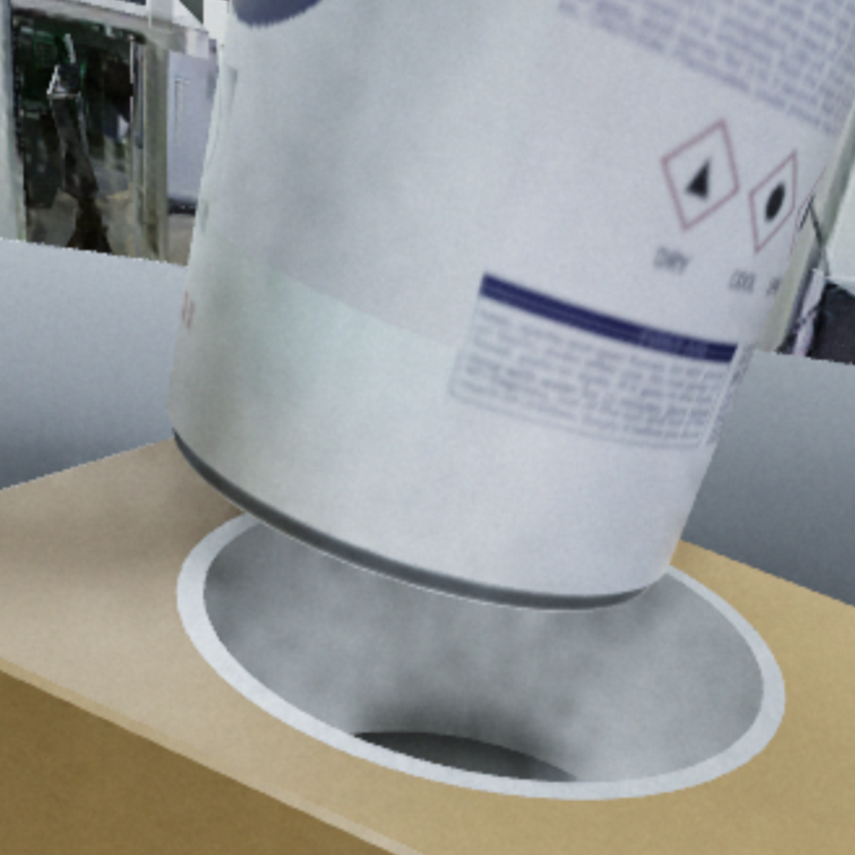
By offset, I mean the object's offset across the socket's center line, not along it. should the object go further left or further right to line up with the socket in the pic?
further right

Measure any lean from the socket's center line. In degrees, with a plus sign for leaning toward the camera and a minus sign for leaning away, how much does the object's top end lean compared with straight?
-3°

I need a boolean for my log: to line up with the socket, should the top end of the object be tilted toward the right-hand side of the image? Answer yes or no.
no

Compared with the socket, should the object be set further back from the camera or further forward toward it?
Further forward
